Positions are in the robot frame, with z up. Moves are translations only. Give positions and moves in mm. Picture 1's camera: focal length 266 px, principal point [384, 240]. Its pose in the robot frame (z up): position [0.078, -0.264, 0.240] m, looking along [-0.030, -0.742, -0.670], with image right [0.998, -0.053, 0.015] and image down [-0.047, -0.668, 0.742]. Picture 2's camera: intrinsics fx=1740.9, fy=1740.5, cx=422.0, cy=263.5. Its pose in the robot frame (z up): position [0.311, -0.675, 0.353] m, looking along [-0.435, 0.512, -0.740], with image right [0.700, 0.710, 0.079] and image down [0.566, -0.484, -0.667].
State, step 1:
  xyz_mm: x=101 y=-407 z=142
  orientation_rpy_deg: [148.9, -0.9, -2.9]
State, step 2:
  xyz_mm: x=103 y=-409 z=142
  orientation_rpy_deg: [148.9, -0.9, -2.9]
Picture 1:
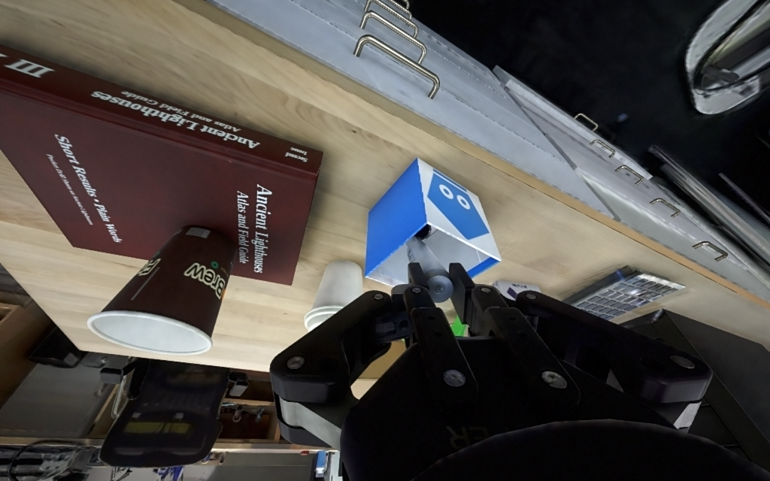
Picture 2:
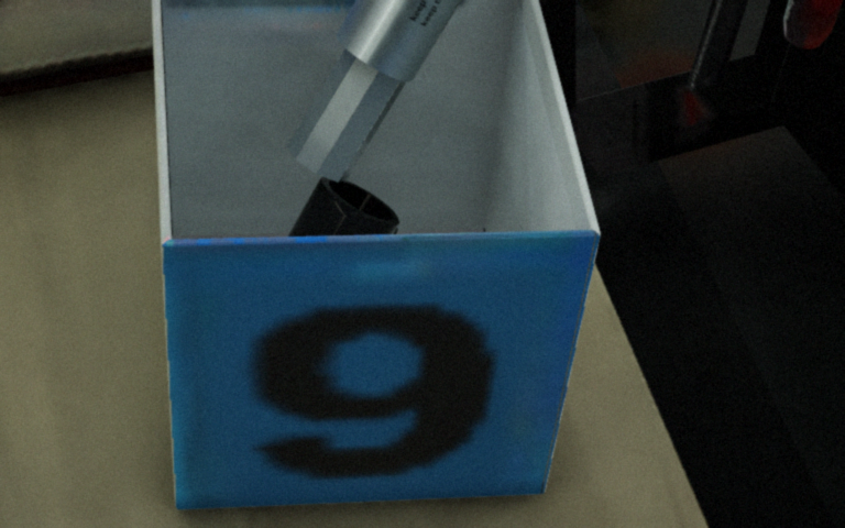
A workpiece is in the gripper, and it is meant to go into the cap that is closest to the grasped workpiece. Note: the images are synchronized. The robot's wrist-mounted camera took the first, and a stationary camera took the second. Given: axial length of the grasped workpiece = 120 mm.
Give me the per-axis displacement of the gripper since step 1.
x=2 y=-2 z=0
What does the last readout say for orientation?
[148.9, -0.9, -2.9]
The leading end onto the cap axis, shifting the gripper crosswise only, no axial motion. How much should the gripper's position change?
x=8 y=11 z=-8
